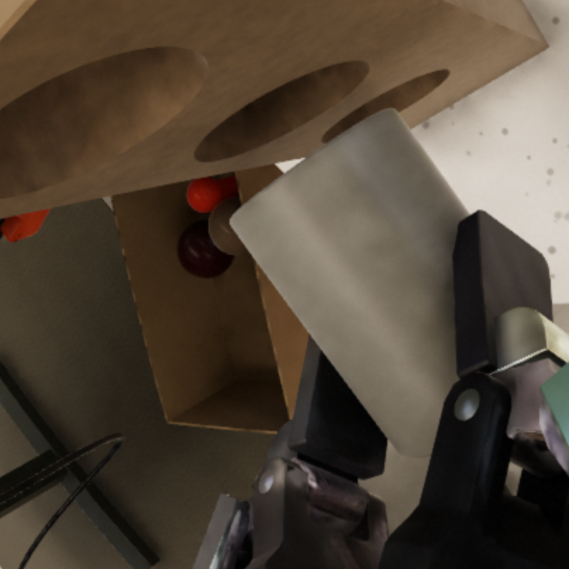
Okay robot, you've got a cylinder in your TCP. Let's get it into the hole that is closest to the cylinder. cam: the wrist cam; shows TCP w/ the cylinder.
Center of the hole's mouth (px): [282, 113]
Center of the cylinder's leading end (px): [309, 163]
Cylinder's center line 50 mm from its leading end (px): [446, 353]
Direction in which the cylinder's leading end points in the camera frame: [-0.58, -0.81, -0.01]
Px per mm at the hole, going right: 4.5
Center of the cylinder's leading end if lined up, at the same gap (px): [310, 167]
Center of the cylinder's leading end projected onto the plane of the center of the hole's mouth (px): [280, 107]
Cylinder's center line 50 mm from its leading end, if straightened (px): [420, 372]
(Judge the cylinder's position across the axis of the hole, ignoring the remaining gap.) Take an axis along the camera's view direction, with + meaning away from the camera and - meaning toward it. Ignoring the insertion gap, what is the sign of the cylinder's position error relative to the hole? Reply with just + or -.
-
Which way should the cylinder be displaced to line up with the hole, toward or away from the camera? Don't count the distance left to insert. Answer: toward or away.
away
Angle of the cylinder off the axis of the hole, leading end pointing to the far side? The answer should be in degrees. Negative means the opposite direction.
-4
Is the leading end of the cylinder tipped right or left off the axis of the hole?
Left
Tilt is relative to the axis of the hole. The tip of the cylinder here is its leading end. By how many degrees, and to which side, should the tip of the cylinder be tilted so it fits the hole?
8° to the right
